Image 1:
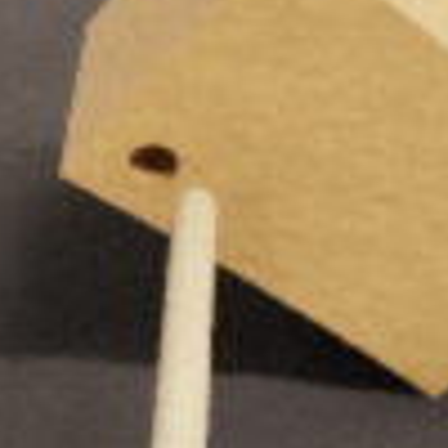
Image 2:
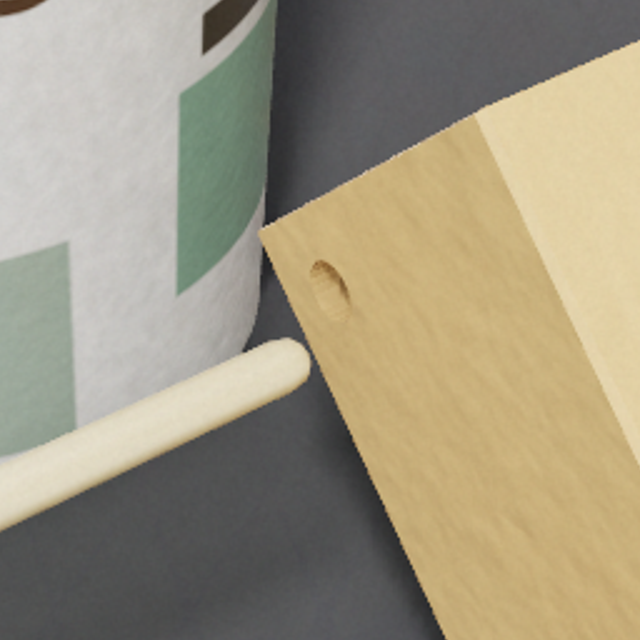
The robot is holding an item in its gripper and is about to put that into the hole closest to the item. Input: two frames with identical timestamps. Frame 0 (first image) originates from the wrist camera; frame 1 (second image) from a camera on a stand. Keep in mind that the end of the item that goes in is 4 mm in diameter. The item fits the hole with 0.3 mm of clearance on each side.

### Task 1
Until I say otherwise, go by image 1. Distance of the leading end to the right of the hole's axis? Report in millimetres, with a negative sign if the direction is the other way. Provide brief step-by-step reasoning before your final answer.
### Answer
Leading end at (195, 196), hole at (153, 164)
Gap along the axis ≈ 5.4 mm
Pushed straight in, it lands at (197, 165)
Its miss has a component of 43.8 px right
Scale that way ≈ 10.97 px/mm
Offset = 43.8 / 10.97 = 4.0 mm
=> 4.0

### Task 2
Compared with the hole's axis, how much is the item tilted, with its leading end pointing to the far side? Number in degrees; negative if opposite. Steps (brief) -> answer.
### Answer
If it were straight, the item would be seen about 35° from end-on
It's seen about 37° from end-on
Its rear end leans 37 - 35 = 2° to the far side, so its leading end points to the near side
=> -2
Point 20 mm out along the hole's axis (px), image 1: (141, 292)
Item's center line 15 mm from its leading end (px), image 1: (188, 300)
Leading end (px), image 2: (302, 356)
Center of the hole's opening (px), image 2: (331, 292)
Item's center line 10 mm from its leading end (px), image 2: (180, 413)
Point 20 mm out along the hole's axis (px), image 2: (91, 399)
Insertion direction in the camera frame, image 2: [0.85, -0.35, 0.39]
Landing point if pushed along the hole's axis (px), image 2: (365, 327)

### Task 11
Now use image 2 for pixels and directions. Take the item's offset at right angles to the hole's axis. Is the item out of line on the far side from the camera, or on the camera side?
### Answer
On the camera side, 2.4 mm.

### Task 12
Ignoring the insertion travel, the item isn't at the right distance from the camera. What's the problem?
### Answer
It's too close to the camera.

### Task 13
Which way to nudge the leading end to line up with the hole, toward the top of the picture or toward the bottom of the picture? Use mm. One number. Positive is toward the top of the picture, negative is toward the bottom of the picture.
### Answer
3.2

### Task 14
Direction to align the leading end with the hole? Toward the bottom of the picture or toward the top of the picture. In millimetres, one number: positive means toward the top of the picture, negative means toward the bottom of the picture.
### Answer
3.2
